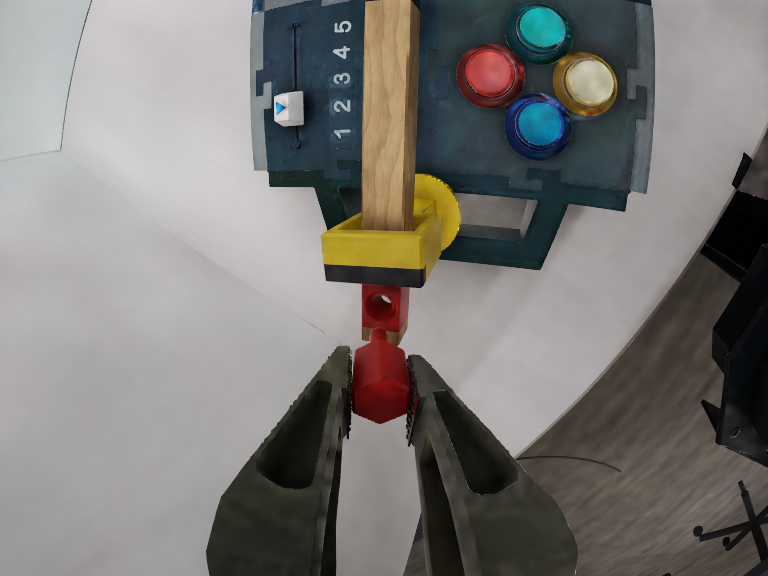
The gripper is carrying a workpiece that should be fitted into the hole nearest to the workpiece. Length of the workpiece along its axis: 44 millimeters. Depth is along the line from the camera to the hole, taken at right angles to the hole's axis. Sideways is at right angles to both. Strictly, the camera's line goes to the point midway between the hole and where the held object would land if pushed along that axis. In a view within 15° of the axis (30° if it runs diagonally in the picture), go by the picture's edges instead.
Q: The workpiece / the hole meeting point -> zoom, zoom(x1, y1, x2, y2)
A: zoom(310, 270, 420, 380)
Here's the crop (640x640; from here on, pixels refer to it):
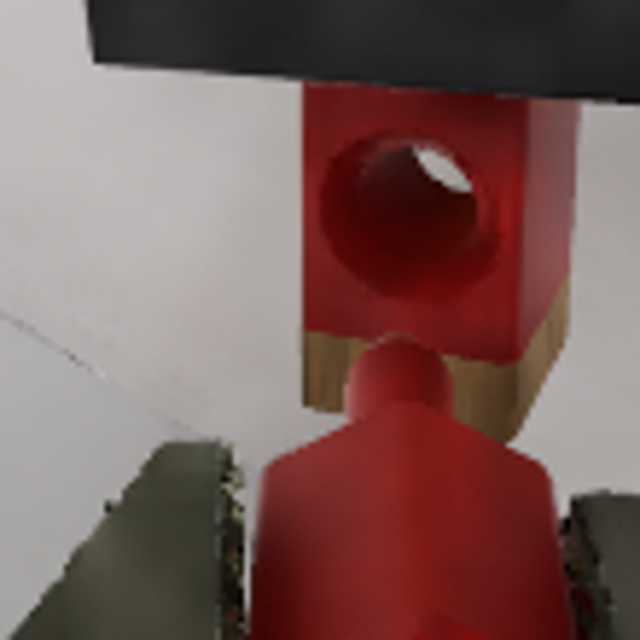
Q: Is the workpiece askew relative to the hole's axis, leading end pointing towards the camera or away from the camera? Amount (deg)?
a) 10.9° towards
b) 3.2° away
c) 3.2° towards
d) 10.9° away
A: d
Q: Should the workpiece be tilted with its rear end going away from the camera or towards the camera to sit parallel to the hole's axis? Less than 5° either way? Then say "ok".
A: Away
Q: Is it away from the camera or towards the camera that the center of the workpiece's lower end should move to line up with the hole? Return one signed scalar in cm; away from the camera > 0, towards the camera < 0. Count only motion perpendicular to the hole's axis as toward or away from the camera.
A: -0.7
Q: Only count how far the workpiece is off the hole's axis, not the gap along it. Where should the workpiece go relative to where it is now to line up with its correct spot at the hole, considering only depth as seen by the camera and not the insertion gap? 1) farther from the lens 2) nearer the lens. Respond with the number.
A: 2
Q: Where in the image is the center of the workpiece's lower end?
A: (398, 350)
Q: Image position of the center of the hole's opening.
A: (407, 218)
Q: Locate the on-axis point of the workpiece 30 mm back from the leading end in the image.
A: (406, 610)
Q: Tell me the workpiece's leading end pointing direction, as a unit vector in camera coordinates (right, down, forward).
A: [-0.03, -0.38, 0.92]
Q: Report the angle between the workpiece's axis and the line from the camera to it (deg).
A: 28.8°
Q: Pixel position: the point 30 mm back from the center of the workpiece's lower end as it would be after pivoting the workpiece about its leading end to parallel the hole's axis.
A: (230, 602)
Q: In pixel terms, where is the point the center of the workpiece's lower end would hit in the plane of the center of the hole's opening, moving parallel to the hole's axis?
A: (414, 326)
